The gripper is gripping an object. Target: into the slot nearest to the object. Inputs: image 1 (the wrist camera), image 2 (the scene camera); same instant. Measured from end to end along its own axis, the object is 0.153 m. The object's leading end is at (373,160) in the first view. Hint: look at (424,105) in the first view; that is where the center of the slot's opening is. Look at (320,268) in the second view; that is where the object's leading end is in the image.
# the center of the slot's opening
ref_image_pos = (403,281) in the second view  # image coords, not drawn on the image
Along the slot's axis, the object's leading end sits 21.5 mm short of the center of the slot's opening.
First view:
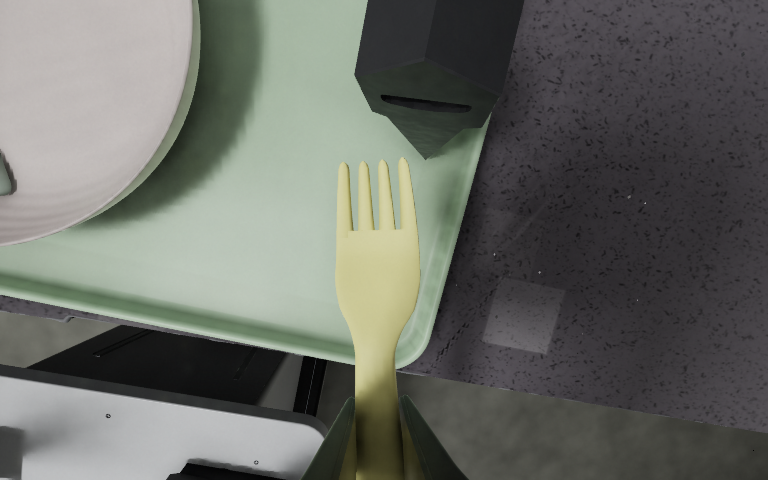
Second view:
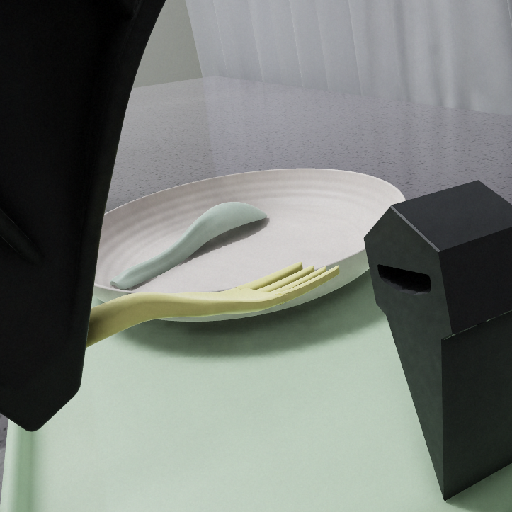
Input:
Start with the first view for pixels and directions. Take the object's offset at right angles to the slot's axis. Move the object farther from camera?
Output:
Yes
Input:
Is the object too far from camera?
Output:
No
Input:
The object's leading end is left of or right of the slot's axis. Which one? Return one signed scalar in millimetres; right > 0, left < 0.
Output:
-12.3
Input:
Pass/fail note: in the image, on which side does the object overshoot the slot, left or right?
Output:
Left
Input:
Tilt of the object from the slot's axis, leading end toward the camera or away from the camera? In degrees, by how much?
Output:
1 degree toward
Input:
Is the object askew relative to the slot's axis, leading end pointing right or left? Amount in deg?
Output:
14 degrees left
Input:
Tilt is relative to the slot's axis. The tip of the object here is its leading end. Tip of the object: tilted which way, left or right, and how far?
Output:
14° to the left
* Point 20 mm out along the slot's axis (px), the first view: (411,167)
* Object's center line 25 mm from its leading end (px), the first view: (376,242)
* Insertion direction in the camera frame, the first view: [0.20, -0.97, -0.10]
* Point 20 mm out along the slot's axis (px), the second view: (346,301)
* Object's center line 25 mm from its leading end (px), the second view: (252,301)
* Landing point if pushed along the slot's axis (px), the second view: (379,249)
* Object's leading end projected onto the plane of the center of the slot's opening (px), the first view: (387,86)
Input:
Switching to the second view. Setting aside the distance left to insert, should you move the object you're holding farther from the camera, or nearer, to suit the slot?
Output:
Nearer
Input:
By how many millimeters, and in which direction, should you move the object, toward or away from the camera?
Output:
7.8 mm toward the camera
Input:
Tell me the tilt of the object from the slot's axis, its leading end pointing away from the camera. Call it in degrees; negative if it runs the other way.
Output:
12
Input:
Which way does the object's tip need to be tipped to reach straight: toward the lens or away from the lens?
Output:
Toward the lens, by 12°.
